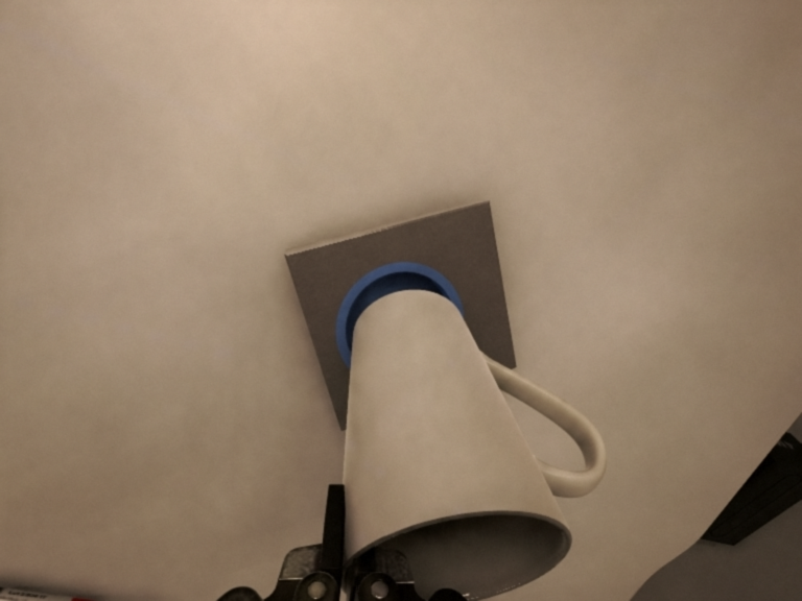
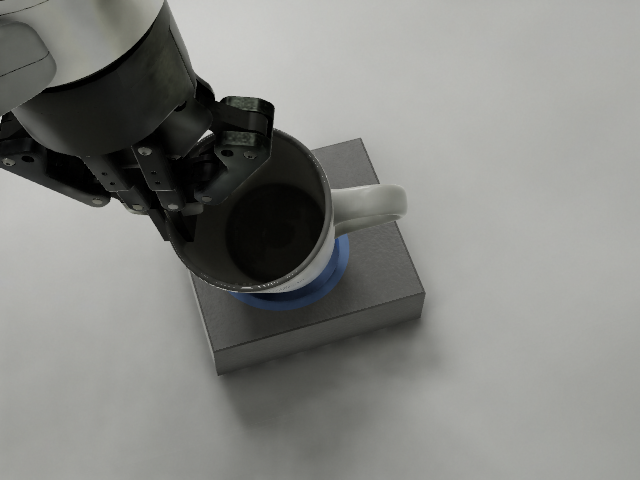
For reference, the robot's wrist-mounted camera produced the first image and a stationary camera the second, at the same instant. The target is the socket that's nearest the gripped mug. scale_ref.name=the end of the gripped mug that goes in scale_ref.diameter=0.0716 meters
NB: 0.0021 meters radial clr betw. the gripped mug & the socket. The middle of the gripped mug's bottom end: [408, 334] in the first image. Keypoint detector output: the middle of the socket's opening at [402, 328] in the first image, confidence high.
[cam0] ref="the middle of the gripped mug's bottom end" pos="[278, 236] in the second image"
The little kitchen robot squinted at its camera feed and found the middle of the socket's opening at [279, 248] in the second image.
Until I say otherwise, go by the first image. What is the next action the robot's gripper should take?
Tilt the gripped mug's tail end 7° to the right and 24° toward the top of the picture, pivoting on its leading end. Then guide it straight in.
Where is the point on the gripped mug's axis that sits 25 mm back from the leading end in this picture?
[414, 363]
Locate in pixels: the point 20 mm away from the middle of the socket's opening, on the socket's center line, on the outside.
[411, 337]
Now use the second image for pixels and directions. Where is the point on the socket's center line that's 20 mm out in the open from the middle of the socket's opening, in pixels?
[278, 231]
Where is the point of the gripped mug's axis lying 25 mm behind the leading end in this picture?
[273, 231]
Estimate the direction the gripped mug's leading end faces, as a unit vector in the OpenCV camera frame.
[0.09, 0.11, 0.99]
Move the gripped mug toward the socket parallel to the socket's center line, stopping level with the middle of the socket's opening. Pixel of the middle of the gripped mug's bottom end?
[279, 248]
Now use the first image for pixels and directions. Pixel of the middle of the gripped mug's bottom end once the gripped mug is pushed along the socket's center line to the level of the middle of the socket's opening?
[402, 328]
